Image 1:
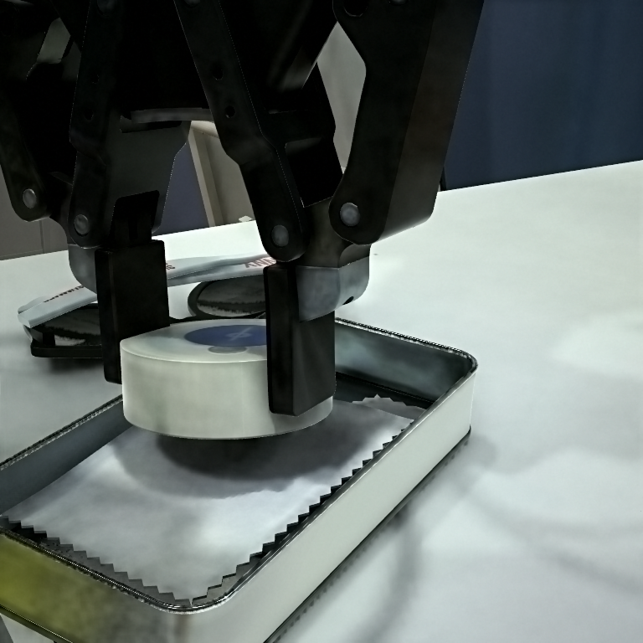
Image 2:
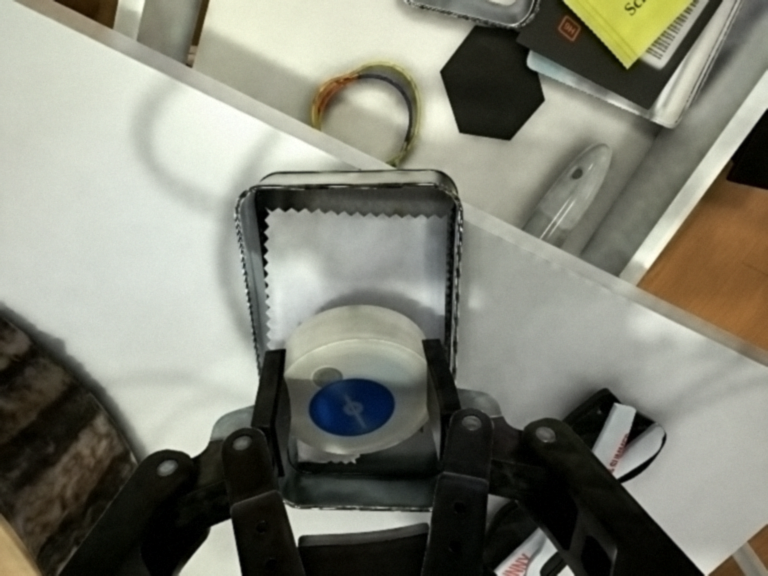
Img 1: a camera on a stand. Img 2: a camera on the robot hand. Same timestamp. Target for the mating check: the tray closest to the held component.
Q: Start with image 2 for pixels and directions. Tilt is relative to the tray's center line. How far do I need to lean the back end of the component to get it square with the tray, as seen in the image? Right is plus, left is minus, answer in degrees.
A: -10.5°
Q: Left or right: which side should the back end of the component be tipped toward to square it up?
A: Left
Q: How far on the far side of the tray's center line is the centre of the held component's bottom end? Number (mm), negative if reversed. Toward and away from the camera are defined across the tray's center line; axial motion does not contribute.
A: -9.0
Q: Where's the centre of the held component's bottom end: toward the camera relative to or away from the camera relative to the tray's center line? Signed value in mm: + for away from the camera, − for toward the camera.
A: -9.0
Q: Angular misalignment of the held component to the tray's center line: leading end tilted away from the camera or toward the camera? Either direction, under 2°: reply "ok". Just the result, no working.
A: Toward
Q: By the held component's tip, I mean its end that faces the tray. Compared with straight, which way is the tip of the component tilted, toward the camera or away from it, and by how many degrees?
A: Toward the camera, 7.7°
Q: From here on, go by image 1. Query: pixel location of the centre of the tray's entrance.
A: (252,417)
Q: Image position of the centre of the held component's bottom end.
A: (229,409)
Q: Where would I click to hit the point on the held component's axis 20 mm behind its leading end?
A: (226,337)
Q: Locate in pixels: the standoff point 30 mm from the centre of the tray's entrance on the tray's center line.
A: (252,319)
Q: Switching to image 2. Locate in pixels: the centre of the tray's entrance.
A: (355,373)
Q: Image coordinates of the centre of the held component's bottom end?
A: (356,363)
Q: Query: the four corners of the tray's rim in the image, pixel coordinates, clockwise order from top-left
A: (233,189), (460,187), (447,511), (280,506)
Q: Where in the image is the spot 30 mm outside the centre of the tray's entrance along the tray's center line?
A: (345,423)
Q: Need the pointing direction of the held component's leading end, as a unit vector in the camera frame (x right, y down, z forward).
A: [-0.10, -0.55, 0.83]
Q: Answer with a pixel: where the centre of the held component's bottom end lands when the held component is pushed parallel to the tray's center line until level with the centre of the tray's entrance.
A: (357,354)
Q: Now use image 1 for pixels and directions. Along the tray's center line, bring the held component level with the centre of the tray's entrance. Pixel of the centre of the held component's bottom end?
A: (229,429)
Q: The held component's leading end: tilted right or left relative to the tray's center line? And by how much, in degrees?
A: Right, 1.5°
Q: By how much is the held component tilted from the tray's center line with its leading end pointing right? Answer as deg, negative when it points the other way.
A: 1.5
